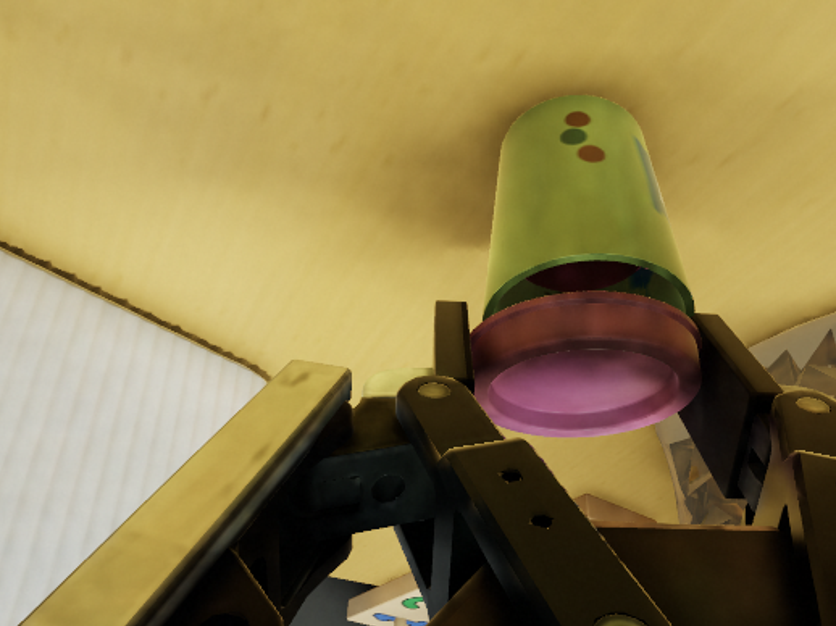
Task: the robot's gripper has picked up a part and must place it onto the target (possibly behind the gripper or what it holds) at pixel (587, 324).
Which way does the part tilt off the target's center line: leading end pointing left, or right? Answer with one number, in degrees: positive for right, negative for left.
0

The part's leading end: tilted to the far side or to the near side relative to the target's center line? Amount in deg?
Near side, 7°
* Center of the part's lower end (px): [578, 354]
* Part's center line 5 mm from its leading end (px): [580, 375]
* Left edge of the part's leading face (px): [462, 363]
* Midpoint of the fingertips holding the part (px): [570, 345]
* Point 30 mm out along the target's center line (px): [598, 450]
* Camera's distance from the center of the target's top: 16.9 cm
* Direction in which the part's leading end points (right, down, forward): [0.00, -0.87, 0.50]
